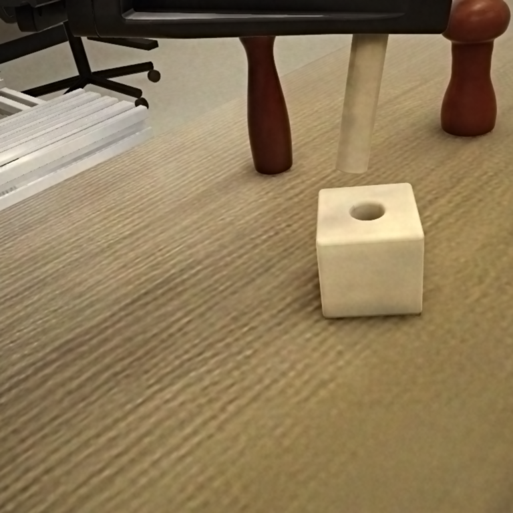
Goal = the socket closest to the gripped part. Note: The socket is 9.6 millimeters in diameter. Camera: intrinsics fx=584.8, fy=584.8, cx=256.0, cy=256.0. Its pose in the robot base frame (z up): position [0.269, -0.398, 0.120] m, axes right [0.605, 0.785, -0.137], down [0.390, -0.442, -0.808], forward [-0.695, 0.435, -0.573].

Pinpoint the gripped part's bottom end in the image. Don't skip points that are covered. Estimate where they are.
(350, 169)
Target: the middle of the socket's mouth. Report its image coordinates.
(367, 209)
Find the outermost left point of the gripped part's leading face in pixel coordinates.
(334, 167)
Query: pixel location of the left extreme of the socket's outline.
(349, 210)
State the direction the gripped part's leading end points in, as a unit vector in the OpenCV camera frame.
[-0.07, 0.89, 0.46]
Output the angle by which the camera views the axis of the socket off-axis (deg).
58.4°
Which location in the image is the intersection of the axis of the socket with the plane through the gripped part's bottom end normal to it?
(365, 168)
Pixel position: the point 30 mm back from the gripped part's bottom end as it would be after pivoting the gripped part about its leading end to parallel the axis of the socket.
(345, 61)
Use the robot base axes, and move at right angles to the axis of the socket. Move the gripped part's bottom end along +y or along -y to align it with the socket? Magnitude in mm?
+y, 3 mm
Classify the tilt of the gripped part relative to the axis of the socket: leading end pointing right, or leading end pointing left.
Left
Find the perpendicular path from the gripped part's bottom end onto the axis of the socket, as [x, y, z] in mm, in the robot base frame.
[2.9, 2.9, 0.0]
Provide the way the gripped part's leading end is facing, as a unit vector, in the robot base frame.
[-0.01, -0.24, -0.97]
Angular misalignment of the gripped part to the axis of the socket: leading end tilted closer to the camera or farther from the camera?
Closer
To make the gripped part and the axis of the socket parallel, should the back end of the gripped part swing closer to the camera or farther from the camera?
Closer
